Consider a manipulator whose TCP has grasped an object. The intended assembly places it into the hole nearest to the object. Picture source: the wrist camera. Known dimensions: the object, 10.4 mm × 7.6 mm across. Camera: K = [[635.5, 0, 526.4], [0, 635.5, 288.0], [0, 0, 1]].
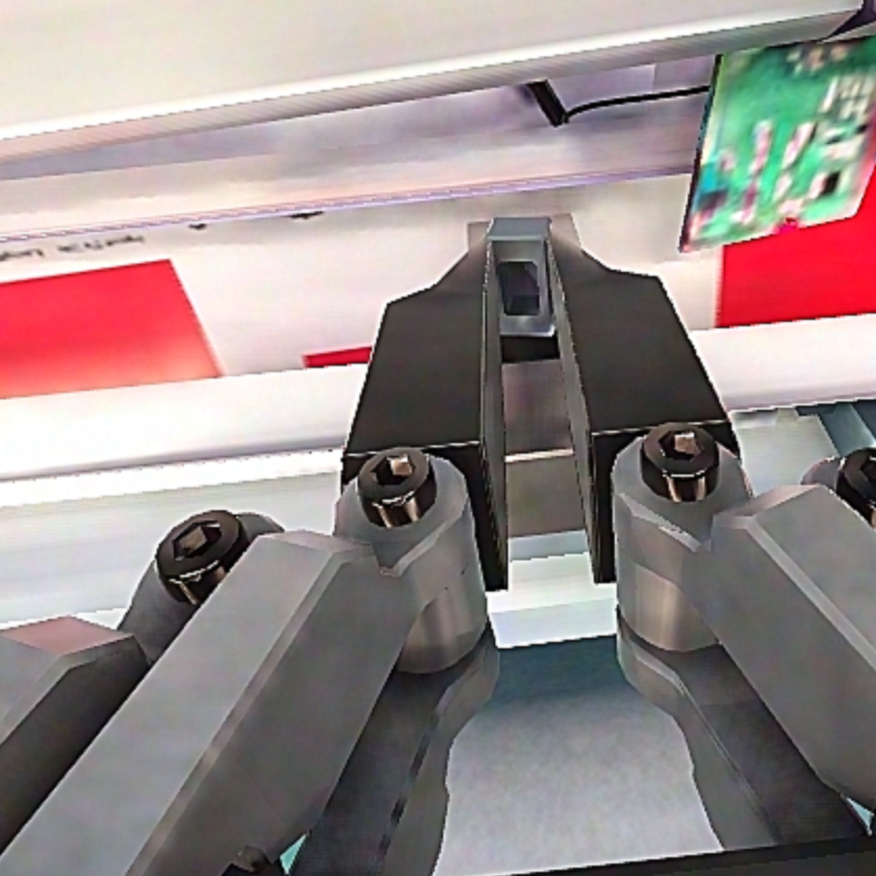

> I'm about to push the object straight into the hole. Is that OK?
Not yet. Turn the object 13 degrees counterclockwise, as seen from its tail end. Then slide it straight in.
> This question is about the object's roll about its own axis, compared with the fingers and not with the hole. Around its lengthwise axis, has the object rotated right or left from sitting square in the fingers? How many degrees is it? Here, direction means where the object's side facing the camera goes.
Left, 11 degrees
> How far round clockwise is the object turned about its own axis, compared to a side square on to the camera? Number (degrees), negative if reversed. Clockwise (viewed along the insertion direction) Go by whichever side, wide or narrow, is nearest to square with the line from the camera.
+12
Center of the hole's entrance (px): [528, 343]
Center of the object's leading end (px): [528, 325]
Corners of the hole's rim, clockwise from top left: [493, 331], [558, 324], [565, 355], [495, 362]
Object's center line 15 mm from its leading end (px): [520, 251]
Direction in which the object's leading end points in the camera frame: [0.09, 0.86, 0.51]
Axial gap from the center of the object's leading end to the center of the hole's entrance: 3.9 mm
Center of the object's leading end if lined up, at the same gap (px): [527, 325]
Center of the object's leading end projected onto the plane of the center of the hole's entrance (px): [529, 342]
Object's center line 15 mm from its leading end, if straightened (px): [522, 251]
